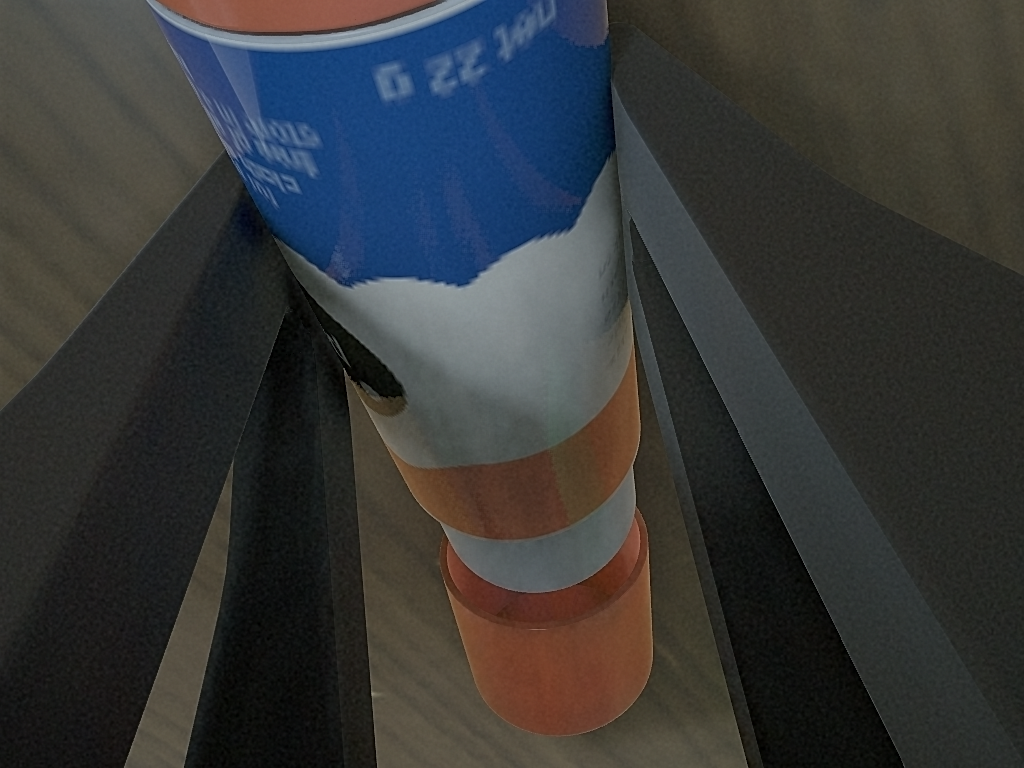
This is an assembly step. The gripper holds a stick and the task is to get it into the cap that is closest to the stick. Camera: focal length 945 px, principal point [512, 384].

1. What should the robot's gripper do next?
Tilt the stick's tail end 3 degrees right and 17 degrees away from the camera, pivoting on its leading end. Then guide it straight in.
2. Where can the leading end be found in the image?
[538, 500]
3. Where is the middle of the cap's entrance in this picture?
[542, 541]
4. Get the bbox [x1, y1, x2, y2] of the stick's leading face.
[443, 417, 635, 593]
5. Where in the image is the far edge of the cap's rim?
[531, 474]
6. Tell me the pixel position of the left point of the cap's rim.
[446, 558]
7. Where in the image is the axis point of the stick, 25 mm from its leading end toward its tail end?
[507, 394]
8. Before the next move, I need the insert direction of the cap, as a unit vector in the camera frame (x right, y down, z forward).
[0.13, 0.77, 0.62]
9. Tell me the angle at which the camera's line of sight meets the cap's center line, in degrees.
42
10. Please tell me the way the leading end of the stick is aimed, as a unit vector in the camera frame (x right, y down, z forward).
[0.15, 0.54, 0.83]
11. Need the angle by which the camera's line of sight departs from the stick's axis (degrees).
27
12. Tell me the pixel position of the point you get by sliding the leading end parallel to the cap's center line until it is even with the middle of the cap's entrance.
[545, 540]
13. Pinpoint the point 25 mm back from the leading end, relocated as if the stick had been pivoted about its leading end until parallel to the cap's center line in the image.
[511, 341]
